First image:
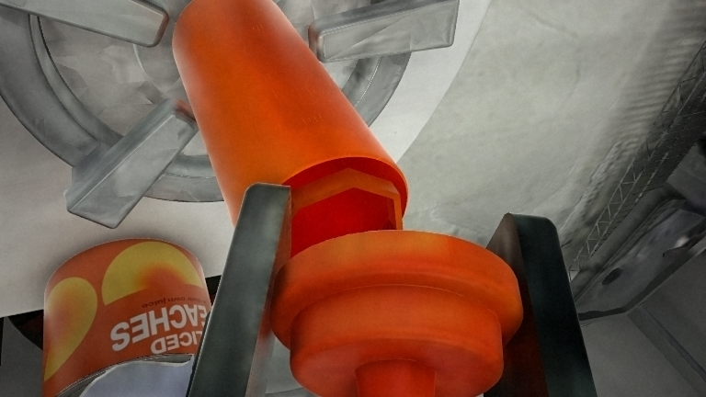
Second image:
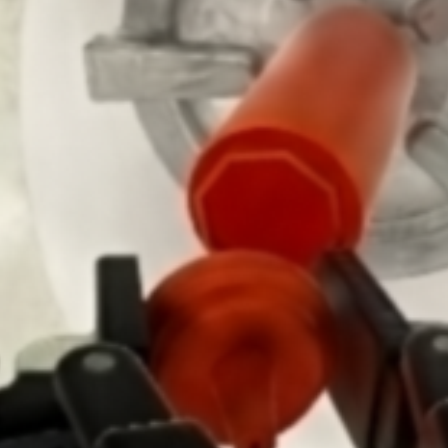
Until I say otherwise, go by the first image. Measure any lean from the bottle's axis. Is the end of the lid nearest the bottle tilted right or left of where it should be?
right
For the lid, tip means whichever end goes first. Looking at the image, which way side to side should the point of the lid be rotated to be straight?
Left
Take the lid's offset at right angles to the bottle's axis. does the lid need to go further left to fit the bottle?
yes
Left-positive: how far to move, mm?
3.8 mm
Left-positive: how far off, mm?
-3.8 mm
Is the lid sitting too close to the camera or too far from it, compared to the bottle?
Too close
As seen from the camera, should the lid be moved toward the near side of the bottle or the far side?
far
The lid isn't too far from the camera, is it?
No, it isn't.
